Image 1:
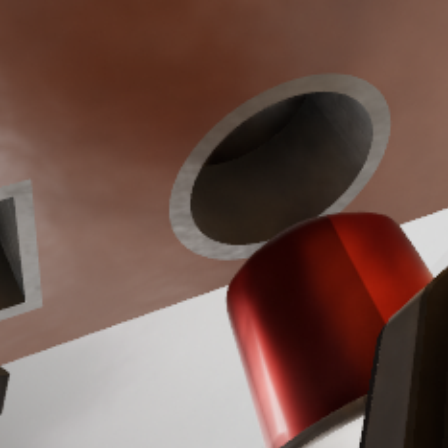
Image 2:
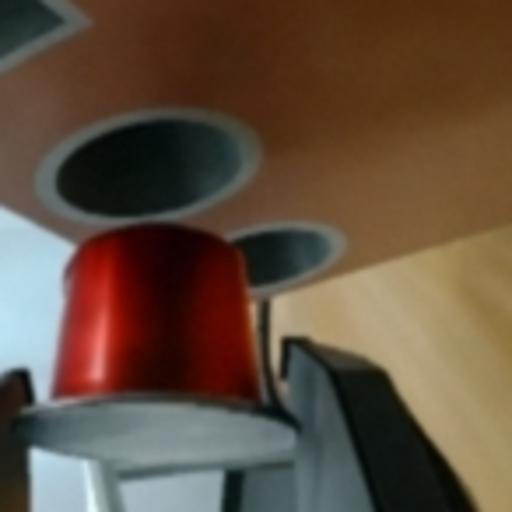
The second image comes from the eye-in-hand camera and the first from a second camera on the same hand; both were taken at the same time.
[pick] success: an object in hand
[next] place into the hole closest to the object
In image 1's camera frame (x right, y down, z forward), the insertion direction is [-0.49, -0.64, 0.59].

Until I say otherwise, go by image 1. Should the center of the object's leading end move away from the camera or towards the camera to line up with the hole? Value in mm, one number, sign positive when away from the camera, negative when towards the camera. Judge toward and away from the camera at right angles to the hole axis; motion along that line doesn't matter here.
3
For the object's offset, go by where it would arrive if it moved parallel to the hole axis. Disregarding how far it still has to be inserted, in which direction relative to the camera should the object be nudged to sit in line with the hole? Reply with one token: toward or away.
away
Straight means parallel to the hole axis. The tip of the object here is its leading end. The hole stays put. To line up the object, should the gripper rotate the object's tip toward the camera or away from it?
Rotate the tip 5° away from the camera.
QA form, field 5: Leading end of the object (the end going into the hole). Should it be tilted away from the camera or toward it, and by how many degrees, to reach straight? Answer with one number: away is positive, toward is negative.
5°
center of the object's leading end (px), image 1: (302, 242)
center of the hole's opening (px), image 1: (285, 172)
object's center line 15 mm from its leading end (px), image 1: (350, 346)
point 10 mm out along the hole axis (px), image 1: (320, 223)
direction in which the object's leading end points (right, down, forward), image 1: [-0.39, -0.76, 0.52]
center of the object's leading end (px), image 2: (157, 237)
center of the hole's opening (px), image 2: (149, 173)
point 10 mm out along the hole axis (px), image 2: (160, 232)
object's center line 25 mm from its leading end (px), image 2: (155, 416)
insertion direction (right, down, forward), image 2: [-0.15, -0.96, 0.23]
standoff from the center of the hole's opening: 13 mm
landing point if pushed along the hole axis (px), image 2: (143, 158)
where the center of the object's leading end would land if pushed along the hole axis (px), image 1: (256, 173)
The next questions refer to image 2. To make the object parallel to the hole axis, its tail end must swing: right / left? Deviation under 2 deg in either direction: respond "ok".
right
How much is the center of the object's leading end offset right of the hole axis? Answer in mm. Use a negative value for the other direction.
-1
